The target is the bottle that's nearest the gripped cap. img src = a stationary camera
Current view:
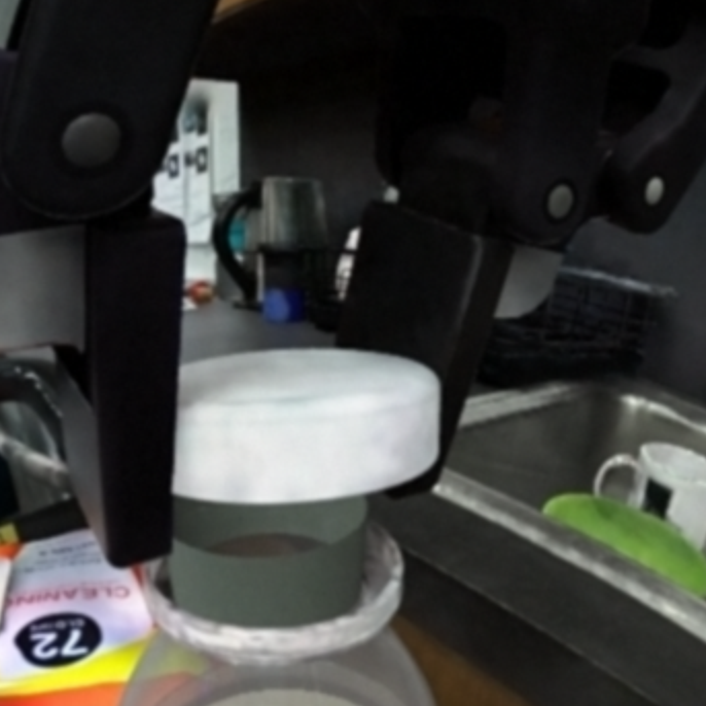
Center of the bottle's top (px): [271, 549]
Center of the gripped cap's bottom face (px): [286, 447]
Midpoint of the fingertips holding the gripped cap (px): [255, 488]
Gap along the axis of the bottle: 15.1 mm
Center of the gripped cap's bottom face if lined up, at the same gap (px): [267, 443]
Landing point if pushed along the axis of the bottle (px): [288, 555]
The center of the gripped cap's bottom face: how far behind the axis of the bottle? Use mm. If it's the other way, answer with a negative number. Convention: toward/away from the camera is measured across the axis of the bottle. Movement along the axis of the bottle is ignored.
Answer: -1.5
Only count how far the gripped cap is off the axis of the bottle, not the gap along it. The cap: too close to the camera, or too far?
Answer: Too close
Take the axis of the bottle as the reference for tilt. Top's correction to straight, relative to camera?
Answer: 3.2° toward the camera.
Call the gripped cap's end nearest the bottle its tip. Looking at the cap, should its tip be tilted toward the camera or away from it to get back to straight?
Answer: away
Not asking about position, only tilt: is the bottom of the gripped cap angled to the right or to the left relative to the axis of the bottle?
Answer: Right
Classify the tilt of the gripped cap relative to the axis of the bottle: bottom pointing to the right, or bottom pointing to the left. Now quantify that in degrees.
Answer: 2.3 degrees right
